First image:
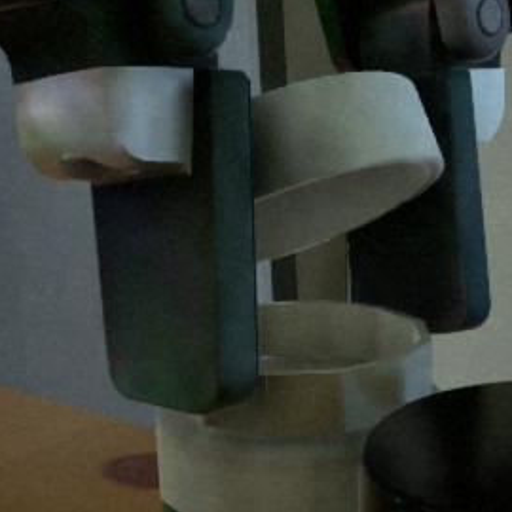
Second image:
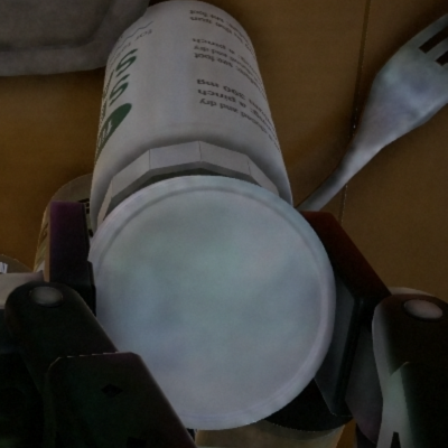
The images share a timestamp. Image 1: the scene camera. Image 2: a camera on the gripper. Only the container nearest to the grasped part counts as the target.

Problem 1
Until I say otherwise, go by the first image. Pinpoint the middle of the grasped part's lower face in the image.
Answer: (297, 221)

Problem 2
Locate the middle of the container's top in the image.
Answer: (299, 333)

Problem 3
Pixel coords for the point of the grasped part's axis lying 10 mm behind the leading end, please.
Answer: (273, 153)

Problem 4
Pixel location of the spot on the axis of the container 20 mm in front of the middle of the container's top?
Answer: (295, 188)

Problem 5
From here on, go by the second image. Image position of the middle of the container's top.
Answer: (191, 244)

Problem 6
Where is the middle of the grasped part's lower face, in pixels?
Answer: (197, 293)

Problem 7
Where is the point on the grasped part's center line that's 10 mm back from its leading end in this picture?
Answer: (207, 301)

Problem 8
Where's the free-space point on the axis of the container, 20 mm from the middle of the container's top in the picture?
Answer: (197, 308)

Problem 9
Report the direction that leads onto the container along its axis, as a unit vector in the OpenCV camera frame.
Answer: [0.12, -0.50, 0.86]

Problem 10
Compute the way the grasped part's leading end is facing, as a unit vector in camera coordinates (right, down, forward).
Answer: [0.03, -0.02, 1.00]

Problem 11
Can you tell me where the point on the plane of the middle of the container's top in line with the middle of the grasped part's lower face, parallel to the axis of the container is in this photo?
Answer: (192, 244)

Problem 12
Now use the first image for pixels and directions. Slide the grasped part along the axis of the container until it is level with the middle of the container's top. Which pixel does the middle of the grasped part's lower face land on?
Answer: (301, 333)

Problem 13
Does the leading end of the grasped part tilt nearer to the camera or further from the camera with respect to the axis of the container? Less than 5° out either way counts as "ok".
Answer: nearer

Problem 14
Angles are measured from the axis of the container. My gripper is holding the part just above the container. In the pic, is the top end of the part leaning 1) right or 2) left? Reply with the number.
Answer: 2

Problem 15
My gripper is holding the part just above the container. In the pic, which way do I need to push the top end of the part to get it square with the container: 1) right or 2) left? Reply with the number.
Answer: 1

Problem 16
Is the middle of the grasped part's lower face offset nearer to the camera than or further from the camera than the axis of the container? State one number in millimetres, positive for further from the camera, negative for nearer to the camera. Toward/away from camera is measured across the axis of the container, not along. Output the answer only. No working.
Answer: 0.0
